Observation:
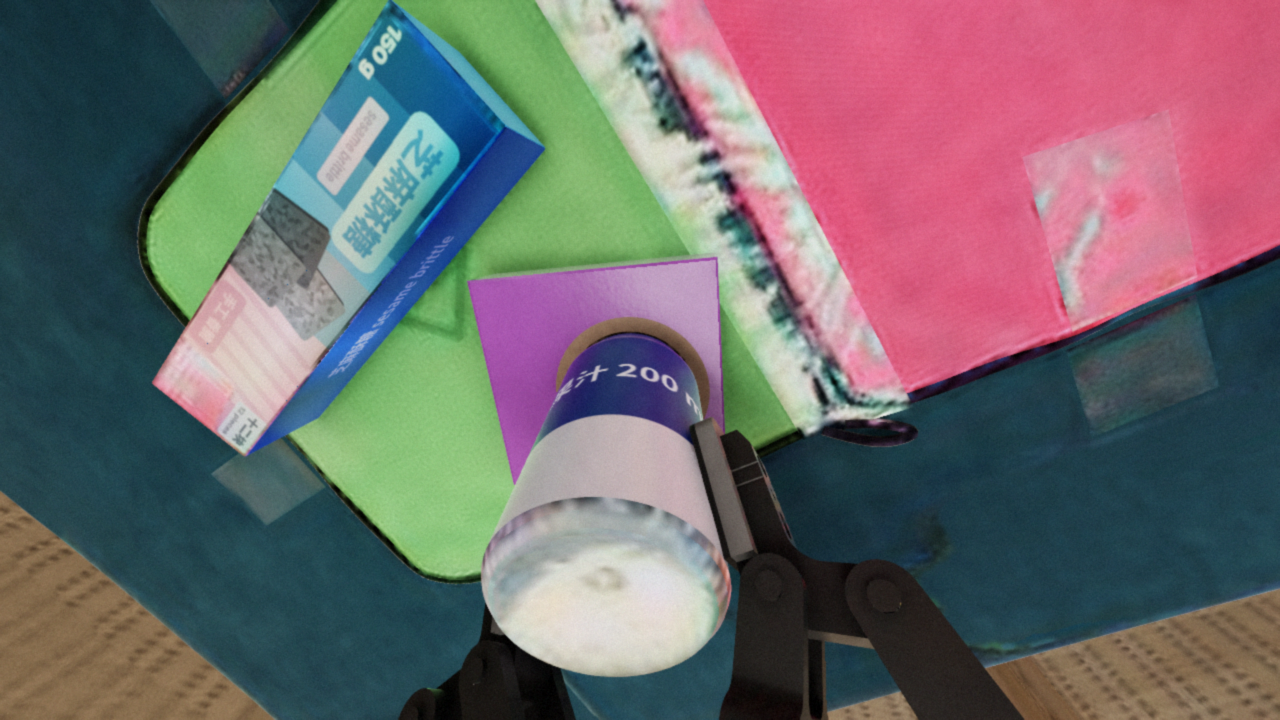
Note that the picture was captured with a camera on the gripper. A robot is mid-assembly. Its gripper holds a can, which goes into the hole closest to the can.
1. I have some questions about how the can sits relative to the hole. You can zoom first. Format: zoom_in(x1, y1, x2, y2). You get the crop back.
zoom_in(400, 140, 920, 660)
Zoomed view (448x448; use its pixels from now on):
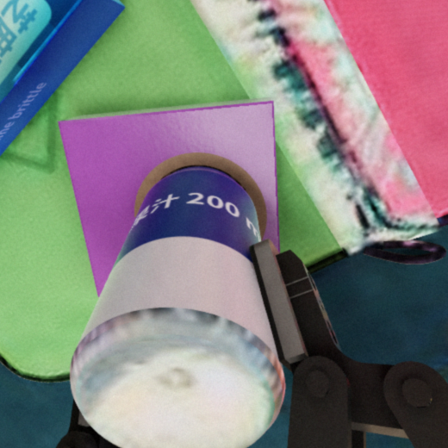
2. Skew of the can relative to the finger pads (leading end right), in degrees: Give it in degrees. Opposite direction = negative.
0
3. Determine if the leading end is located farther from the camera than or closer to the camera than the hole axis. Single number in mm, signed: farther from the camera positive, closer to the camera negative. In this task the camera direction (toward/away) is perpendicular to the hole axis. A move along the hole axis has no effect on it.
-7.8
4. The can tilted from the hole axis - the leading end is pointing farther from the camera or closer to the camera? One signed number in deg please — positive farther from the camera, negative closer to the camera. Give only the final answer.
-6
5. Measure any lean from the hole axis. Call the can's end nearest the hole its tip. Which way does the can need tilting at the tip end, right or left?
Right
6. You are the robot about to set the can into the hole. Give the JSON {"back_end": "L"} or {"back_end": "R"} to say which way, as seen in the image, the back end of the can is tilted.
{"back_end": "R"}
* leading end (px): (199, 211)
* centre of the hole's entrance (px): (199, 217)
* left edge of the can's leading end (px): (152, 198)
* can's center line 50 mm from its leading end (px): (191, 276)
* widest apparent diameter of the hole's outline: 109 px
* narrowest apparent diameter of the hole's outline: 99 px
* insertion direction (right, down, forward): [0.10, -0.31, 0.94]
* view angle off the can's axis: 29 deg
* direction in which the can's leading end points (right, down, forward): [0.05, -0.43, 0.90]
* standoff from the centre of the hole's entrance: 10.0 mm
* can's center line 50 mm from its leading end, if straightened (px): (183, 261)
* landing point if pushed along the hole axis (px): (202, 204)
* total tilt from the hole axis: 8 deg
